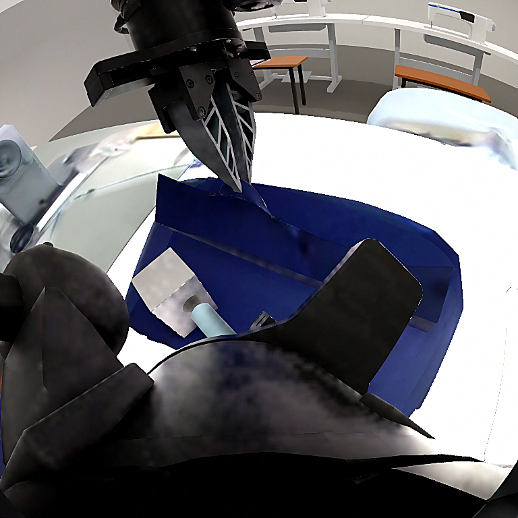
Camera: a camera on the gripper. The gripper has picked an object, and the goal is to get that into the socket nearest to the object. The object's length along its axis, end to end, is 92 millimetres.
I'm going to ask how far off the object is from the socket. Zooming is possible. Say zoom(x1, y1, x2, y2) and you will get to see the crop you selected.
zoom(160, 270, 260, 370)
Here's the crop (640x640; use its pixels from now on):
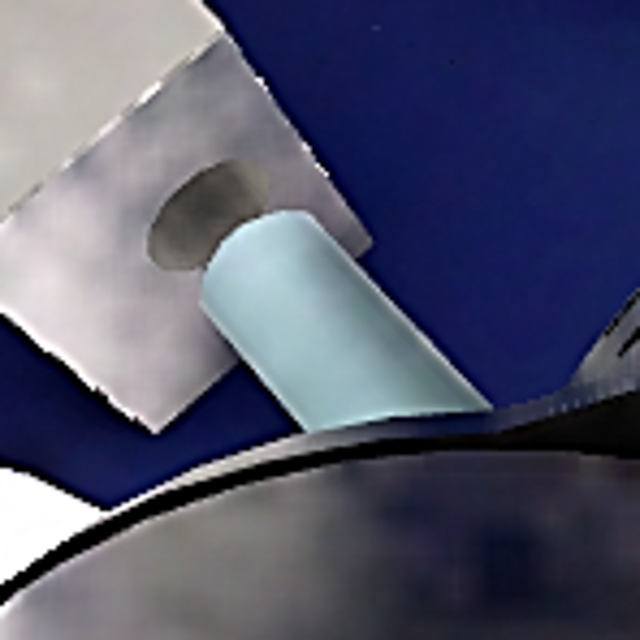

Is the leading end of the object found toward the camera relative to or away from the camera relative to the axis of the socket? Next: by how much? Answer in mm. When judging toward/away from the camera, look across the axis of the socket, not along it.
toward, 2.2 mm

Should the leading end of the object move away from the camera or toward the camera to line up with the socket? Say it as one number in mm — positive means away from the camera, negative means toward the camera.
2.2

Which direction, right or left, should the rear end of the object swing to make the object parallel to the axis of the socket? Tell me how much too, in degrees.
right, 1°

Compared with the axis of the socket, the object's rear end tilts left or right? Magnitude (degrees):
left, 1°

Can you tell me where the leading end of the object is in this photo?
(249, 252)

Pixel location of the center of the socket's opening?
(209, 216)

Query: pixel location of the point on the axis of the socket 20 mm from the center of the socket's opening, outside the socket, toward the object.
(301, 321)

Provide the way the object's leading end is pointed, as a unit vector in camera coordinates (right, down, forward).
[-0.66, -0.53, 0.53]

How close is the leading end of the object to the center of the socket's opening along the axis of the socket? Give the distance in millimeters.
9.3 mm

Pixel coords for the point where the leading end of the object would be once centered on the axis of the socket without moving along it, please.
(250, 264)

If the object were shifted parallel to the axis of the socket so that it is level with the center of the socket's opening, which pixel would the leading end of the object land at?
(208, 204)

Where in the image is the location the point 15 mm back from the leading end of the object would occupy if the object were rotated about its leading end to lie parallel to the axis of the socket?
(321, 333)
